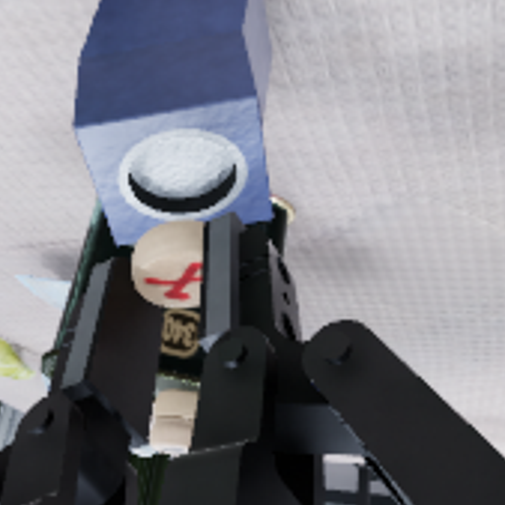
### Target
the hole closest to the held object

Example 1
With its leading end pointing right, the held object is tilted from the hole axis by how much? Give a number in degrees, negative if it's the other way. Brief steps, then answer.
Leading end at (182, 247)
10 mm back along its center line: (185, 282)
If it were straight, that would be at (185, 281)
The difference has a component of 0.2 px left
At about 4.31 px/mm, that's 0.2 / 4.31 = 0.0 mm
Its back end leans asin(0.0 / 10) = 0° that way
=> 0
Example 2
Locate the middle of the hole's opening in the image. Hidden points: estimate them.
(183, 177)
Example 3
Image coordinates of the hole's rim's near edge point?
(180, 137)
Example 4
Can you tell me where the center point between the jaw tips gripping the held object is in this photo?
(182, 285)
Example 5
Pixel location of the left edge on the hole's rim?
(128, 182)
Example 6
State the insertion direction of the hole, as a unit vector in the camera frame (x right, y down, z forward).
[-0.11, -0.64, 0.76]
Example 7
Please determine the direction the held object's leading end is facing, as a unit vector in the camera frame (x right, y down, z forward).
[-0.11, -0.68, 0.73]
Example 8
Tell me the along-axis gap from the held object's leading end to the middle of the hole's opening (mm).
20.3 mm
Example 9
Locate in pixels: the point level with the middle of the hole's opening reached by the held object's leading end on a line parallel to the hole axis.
(178, 187)
